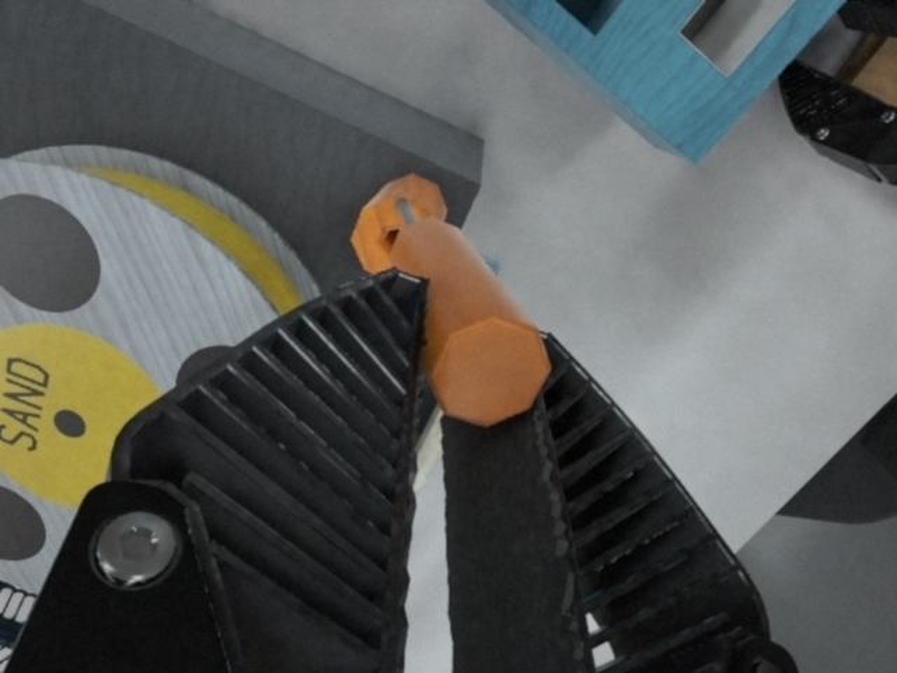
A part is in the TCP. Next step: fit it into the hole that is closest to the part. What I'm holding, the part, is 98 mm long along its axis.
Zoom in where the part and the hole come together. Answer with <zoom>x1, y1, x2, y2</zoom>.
<zoom>300, 130, 490, 320</zoom>
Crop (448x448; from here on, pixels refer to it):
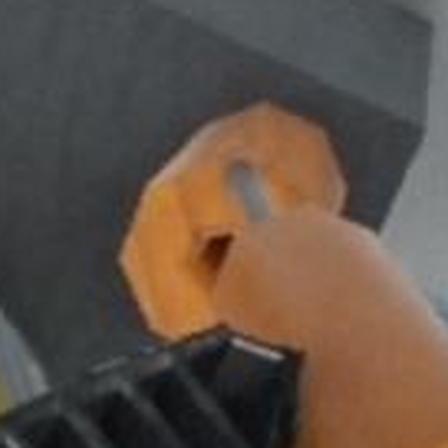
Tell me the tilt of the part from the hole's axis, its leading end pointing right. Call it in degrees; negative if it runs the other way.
-13.8
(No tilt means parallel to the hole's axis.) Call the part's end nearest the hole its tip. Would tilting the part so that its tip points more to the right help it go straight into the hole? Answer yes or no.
yes
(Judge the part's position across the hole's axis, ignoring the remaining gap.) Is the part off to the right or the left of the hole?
It's off to the right.
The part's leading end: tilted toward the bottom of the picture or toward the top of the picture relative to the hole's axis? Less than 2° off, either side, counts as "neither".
neither
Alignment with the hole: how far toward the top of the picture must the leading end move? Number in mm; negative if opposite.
-10.9
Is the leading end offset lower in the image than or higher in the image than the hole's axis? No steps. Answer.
Higher
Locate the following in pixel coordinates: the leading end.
[237, 172]
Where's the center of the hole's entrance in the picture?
[220, 262]
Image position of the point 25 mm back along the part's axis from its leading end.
[265, 226]
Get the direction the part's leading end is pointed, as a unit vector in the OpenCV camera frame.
[-0.18, -0.40, 0.90]
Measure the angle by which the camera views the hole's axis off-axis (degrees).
16.6
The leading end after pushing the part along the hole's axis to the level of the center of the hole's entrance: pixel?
[241, 167]
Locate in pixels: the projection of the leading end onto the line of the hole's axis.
[216, 268]
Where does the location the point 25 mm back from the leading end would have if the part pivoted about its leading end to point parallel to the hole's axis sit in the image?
[202, 222]
